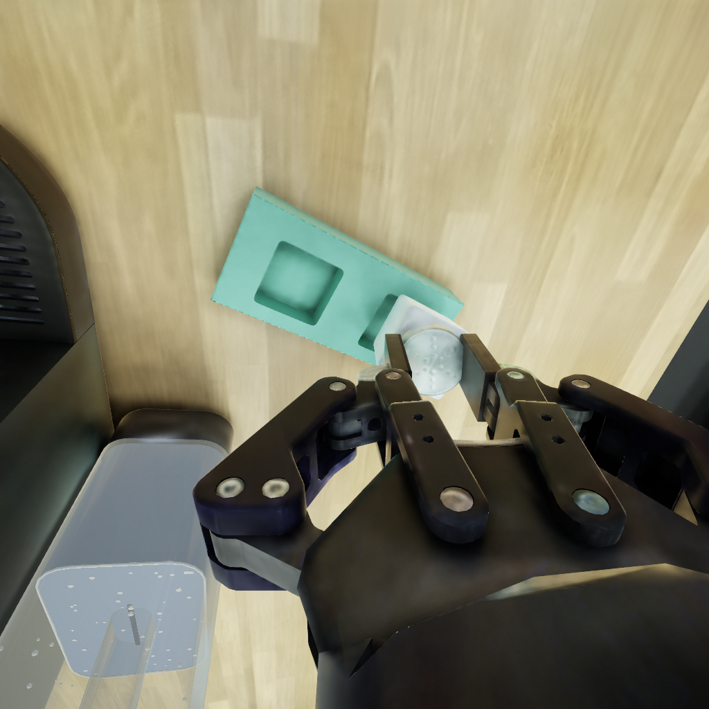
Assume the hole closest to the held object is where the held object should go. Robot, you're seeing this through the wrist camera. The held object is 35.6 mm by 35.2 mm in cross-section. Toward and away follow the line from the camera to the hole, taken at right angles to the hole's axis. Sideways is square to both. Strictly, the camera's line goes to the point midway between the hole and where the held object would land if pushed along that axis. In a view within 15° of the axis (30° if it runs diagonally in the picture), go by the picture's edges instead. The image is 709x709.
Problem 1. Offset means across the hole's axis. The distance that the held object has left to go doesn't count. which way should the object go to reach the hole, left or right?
left

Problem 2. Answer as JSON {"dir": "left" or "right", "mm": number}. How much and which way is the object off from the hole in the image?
{"dir": "right", "mm": 7}

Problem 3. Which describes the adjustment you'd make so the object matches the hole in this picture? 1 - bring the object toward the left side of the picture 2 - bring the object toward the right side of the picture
1

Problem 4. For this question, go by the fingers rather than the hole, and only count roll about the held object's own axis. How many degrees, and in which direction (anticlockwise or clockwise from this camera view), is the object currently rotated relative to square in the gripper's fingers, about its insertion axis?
28°, clockwise

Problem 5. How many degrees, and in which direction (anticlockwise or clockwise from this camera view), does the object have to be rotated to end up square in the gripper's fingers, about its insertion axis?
28°, anticlockwise

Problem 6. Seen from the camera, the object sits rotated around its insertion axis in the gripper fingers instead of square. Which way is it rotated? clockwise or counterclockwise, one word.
clockwise

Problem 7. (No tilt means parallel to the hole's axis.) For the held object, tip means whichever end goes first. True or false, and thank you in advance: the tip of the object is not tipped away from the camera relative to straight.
False
